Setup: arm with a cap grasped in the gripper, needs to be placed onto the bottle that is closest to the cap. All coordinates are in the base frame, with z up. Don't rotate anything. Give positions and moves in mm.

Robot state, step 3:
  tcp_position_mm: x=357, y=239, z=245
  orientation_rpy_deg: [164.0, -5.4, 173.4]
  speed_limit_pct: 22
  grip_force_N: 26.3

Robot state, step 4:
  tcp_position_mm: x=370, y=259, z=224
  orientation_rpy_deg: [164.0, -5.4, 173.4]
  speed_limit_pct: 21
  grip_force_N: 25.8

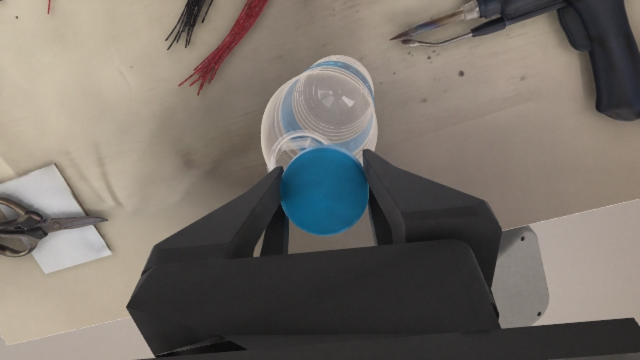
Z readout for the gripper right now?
224 mm
